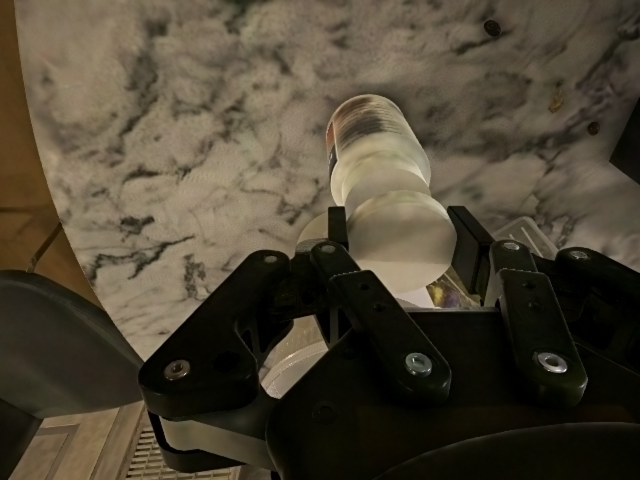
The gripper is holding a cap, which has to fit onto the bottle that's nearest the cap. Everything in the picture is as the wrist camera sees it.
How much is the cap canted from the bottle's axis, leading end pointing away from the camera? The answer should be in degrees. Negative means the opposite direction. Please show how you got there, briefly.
Leading end at (395, 238)
10 mm back along its center line: (399, 252)
If it were straight, that would be at (399, 252)
The difference has a component of 0.5 px toward the camera
At about 1.87 px/mm, that's 0.5 / 1.87 = 0.3 mm
Its back end leans asin(0.3 / 10) = 2° that way, so its leading end points away from the camera
So: 2
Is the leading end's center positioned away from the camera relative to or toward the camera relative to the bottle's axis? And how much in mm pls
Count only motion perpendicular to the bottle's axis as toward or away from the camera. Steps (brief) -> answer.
Leading end at (395, 238), bottle at (387, 208)
Gap along the axis ≈ 19.6 mm
Pushed straight on, it lands at (388, 213)
Its miss has a component of 5.3 px away from the camera
Scale that way ≈ 1.76 px/mm
Offset = 5.3 / 1.76 = 3.0 mm
So: Away, 3.0 mm
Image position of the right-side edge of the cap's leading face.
(450, 222)
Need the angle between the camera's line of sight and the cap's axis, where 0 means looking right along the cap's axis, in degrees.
37 deg
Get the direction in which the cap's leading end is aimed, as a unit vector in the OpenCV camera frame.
[-0.01, -0.58, 0.82]
